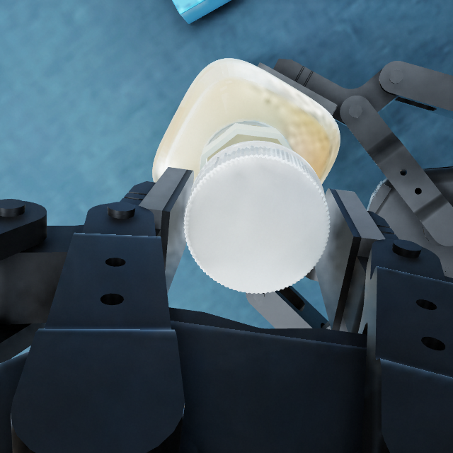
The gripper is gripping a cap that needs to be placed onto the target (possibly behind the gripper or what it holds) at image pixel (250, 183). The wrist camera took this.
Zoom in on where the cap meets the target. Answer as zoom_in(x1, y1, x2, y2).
zoom_in(130, 70, 390, 330)
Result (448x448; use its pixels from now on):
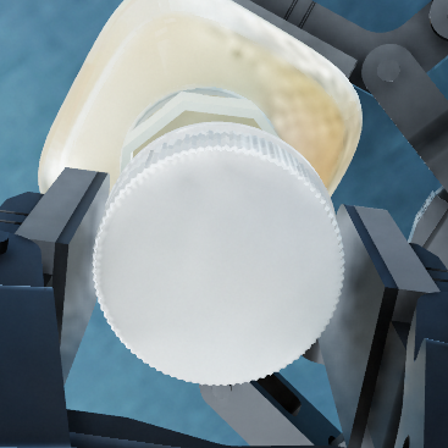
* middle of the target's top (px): [207, 195]
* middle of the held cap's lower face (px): [217, 238]
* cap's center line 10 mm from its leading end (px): [217, 256]
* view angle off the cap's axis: 16°
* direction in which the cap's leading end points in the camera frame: [0.06, -0.30, 0.95]

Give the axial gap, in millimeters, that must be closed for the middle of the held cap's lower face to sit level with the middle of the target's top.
Hard to tell from nearly end-on: probably 0 to 11 mm. A look from the side would settle it.
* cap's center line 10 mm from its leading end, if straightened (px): [221, 256]

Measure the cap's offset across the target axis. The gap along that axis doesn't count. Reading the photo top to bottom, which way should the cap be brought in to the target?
Toward the top
